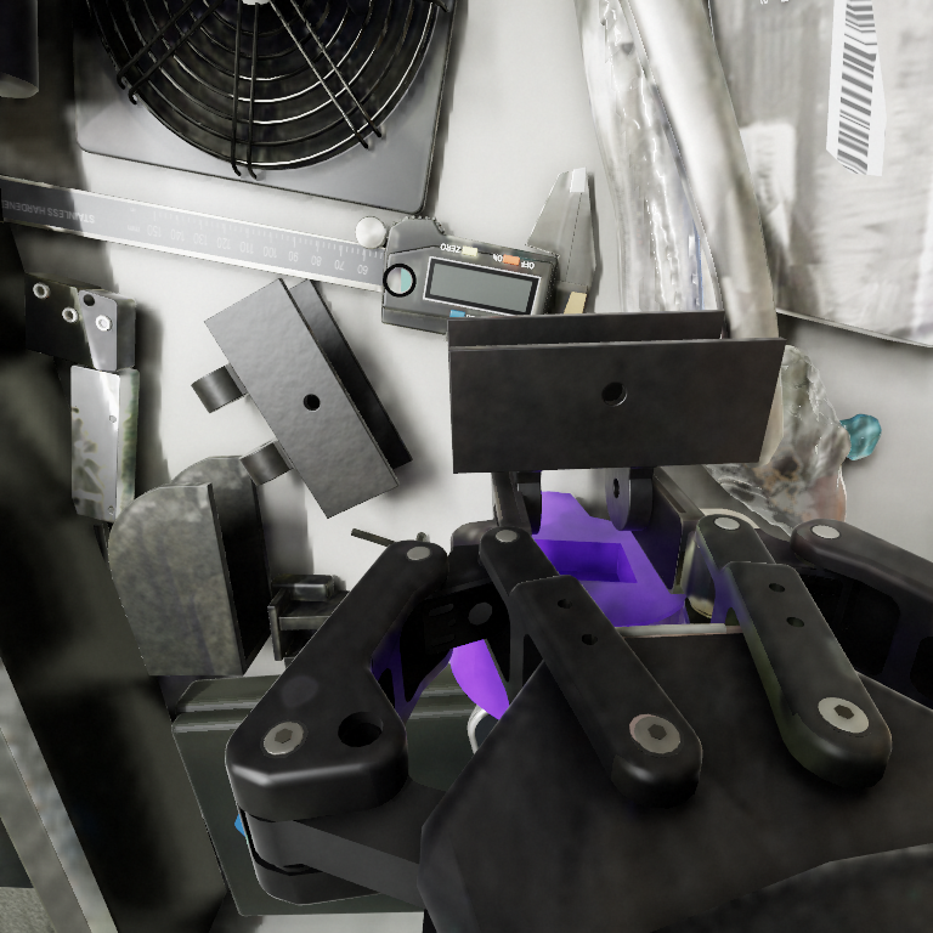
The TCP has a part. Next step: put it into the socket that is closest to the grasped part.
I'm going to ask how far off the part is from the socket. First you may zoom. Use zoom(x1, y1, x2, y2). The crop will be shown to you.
zoom(370, 260, 800, 690)
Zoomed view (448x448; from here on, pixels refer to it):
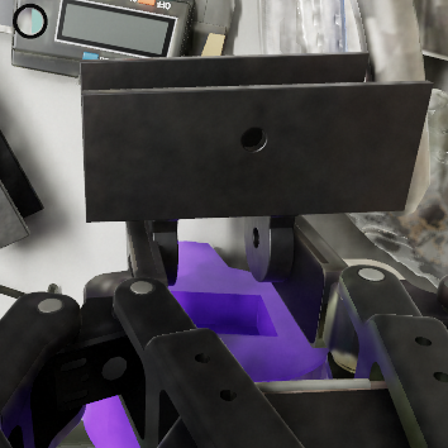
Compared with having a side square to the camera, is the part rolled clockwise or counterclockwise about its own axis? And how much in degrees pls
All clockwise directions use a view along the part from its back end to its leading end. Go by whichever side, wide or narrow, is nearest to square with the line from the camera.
Counterclockwise, 14°
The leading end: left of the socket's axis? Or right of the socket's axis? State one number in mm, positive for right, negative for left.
0.5
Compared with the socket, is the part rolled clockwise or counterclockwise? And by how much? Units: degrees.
Counterclockwise, 6°
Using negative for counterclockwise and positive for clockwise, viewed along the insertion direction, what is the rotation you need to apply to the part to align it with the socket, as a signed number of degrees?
+6°
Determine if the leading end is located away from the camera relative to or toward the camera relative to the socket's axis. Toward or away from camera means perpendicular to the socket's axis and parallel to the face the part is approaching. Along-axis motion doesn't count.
Toward
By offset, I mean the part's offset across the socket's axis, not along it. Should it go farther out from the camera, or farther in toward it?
Farther out from the camera, 8.4 mm.
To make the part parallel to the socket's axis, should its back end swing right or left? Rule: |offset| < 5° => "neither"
neither
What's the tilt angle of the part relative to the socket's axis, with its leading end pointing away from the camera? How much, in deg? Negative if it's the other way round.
8
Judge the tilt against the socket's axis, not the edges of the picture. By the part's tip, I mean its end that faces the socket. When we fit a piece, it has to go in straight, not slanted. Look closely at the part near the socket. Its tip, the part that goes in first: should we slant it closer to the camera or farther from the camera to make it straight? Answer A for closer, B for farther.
A
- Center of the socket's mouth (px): [206, 311]
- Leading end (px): [211, 277]
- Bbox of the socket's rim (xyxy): [143, 289, 278, 336]
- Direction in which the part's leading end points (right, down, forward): [0.02, 0.89, 0.45]
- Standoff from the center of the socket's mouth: 15.2 mm
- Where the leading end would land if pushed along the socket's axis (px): [206, 325]
